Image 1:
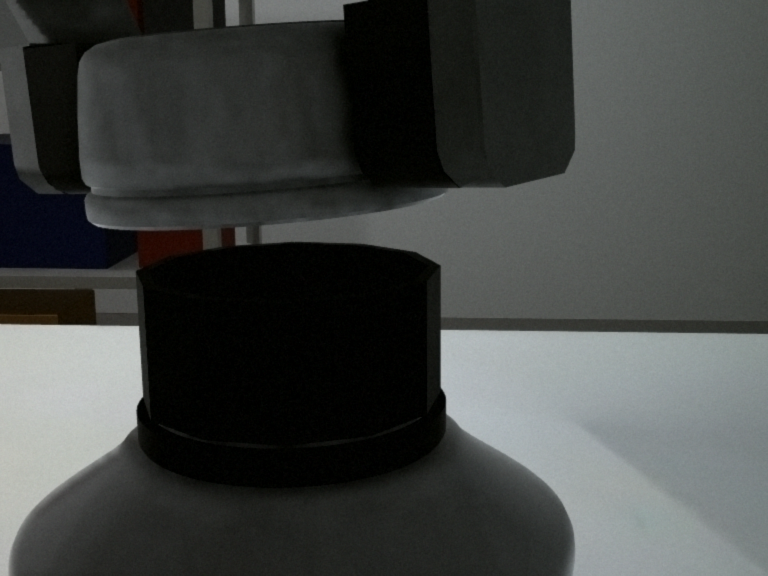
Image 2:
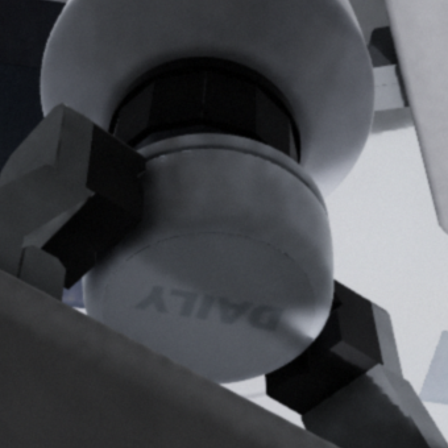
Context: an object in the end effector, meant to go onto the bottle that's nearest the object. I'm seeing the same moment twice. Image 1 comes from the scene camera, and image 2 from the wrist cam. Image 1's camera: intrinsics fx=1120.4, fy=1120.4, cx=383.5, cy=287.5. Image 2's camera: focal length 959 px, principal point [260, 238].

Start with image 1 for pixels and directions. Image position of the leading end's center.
[270, 205]
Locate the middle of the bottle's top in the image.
[288, 267]
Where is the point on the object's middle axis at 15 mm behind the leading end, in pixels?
[258, 70]
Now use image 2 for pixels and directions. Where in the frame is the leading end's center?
[208, 230]
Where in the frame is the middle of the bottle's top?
[199, 202]
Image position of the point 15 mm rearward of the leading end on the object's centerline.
[209, 294]
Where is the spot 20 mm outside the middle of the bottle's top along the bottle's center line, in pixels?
[192, 280]
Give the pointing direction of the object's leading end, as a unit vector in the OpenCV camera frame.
[-0.05, -0.67, 0.74]
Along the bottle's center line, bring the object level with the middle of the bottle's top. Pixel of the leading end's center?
[210, 203]
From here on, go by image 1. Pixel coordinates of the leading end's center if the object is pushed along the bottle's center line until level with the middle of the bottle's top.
[272, 267]
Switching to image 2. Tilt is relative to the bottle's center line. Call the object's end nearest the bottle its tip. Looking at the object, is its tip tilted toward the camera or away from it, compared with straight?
toward
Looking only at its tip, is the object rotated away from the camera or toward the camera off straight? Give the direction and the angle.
Toward the camera, 2°
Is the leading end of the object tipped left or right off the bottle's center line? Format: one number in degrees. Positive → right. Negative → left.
-4
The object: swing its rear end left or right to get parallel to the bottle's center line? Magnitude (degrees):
Left, 4°
